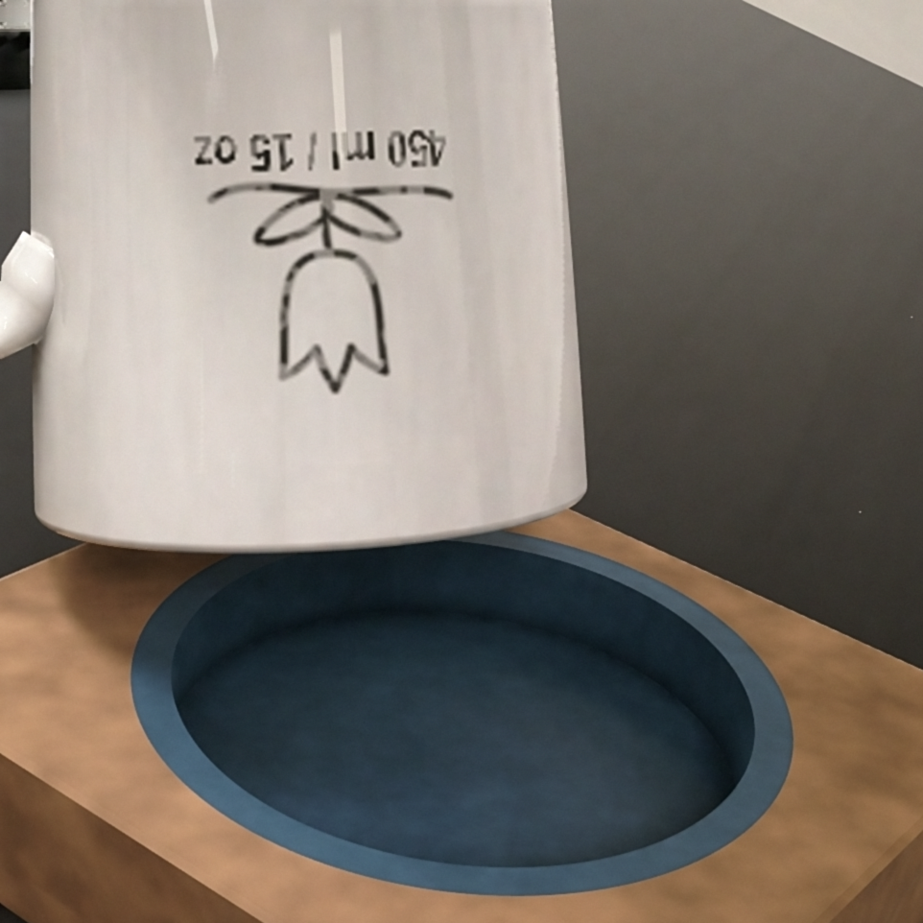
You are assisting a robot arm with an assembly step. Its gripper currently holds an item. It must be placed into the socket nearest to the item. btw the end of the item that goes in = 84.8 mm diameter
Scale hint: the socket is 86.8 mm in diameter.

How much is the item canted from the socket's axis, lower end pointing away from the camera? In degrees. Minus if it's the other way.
-17
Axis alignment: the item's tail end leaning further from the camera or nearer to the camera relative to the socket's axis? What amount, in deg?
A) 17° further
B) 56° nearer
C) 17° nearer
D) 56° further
A
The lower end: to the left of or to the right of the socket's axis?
left
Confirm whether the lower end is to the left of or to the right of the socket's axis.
left
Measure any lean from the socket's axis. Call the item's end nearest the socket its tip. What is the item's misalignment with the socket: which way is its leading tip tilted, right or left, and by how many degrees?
Right, 9 degrees
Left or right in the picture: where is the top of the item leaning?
Left
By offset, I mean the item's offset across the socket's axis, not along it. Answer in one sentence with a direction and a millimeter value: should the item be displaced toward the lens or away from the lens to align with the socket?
It should be displaced 23.8 mm toward the lens.
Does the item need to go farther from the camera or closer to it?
Closer to the camera, by 23.8 mm.
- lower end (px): [314, 501]
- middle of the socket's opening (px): [466, 682]
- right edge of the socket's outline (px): [753, 715]
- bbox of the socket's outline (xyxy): [171, 539, 754, 867]
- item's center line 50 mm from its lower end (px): [299, 176]
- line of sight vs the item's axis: 80°
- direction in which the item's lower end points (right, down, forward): [0.03, 0.98, 0.17]
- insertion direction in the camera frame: [-0.12, 0.88, 0.46]
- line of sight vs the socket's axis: 57°
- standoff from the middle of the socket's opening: 14.8 mm
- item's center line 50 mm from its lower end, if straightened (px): [343, 195]
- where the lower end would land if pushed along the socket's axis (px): [306, 583]
